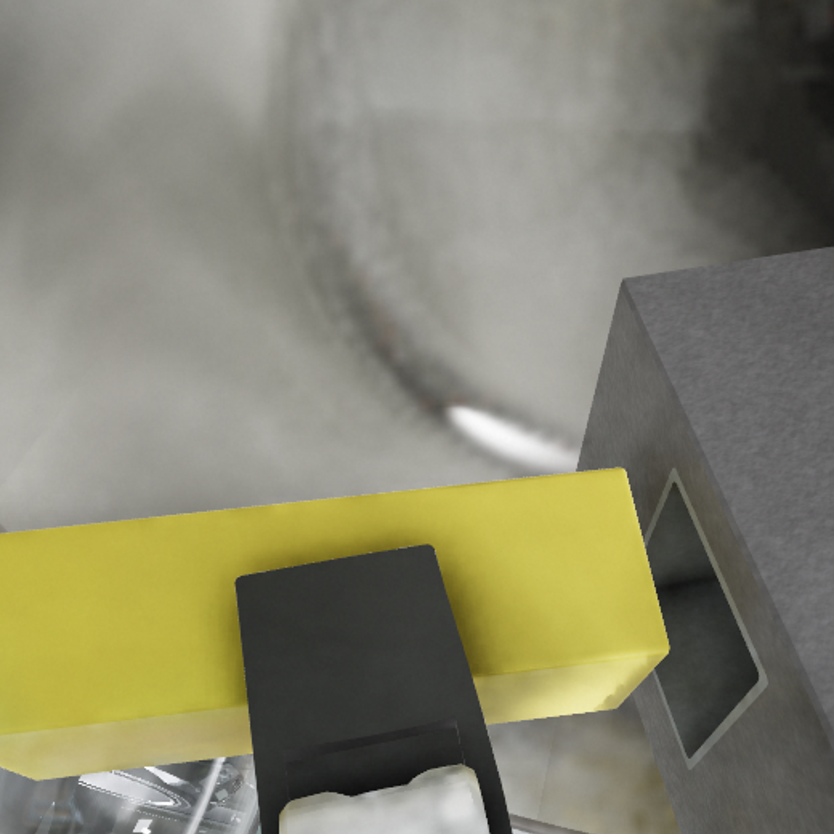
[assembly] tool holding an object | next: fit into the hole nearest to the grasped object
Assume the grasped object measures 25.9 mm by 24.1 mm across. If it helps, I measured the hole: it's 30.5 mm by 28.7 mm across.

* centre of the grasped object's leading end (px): (622, 595)
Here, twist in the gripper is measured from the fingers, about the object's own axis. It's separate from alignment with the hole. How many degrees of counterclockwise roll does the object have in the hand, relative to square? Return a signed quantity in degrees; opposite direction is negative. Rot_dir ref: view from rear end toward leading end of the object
-6.8
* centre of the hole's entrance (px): (681, 628)
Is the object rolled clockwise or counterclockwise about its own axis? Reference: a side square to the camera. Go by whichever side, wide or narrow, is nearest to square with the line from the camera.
counterclockwise
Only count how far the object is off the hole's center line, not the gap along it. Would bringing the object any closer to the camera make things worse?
Yes
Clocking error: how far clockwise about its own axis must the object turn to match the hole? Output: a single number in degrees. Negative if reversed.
-7.2
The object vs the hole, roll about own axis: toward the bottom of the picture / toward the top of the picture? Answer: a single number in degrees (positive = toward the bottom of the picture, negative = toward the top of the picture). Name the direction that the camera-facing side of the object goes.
7.2
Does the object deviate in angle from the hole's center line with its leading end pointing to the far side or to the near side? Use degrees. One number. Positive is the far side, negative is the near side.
-1.3
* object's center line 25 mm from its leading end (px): (432, 617)
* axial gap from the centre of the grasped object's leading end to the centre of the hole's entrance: 9.3 mm
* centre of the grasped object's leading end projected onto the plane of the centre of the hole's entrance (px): (689, 583)
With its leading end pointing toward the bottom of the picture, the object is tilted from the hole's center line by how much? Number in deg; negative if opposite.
3.9
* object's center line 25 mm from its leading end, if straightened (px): (434, 630)
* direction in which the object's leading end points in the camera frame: [0.99, -0.11, 0.06]
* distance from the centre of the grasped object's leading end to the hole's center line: 8.2 mm
